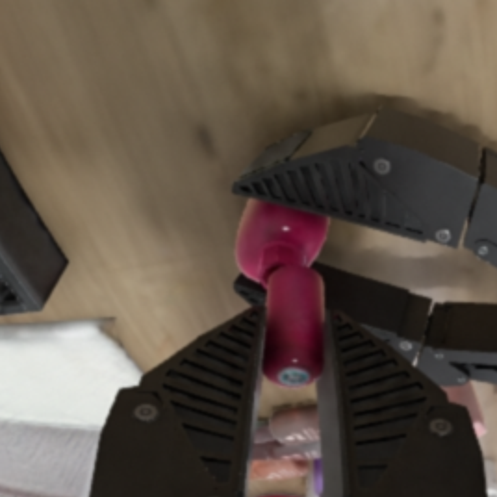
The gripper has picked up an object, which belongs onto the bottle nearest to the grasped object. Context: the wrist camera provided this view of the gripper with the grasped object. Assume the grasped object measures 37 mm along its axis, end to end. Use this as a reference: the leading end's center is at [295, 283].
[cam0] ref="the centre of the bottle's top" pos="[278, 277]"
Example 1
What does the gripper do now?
Move the object 5.8 mm left. Then guide it straight on.
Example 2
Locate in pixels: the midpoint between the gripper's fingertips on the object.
[292, 348]
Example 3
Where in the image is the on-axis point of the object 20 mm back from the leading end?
[293, 331]
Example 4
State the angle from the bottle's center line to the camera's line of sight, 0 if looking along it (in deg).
43
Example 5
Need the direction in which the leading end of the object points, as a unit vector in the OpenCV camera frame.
[0.10, -0.56, 0.82]
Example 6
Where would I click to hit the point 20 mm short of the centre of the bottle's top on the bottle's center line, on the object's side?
[274, 323]
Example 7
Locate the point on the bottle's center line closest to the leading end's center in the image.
[277, 280]
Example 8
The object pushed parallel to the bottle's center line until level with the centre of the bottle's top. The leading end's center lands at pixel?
[295, 280]
